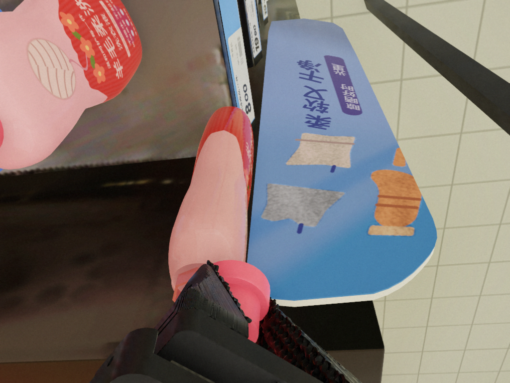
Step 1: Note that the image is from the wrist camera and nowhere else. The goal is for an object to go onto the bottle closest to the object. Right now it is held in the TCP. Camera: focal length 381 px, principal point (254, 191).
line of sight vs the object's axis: 44 degrees
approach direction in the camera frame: [0.05, -0.57, 0.82]
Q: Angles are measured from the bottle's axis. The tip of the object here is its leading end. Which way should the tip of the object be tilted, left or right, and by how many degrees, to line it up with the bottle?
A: Left, 2 degrees
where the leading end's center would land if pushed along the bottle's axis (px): (234, 279)
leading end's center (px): (233, 288)
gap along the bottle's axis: 5.9 mm
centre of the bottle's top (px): (200, 298)
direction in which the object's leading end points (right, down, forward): [0.06, -0.49, 0.87]
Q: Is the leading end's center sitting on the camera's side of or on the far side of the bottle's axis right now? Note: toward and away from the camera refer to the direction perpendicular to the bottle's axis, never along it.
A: camera's side
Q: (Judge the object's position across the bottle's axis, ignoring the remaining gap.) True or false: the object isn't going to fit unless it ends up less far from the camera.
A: False
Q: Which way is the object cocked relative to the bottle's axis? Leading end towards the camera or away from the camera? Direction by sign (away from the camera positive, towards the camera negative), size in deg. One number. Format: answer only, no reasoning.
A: 5
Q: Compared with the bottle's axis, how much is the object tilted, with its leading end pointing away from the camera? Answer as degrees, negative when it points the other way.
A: 5
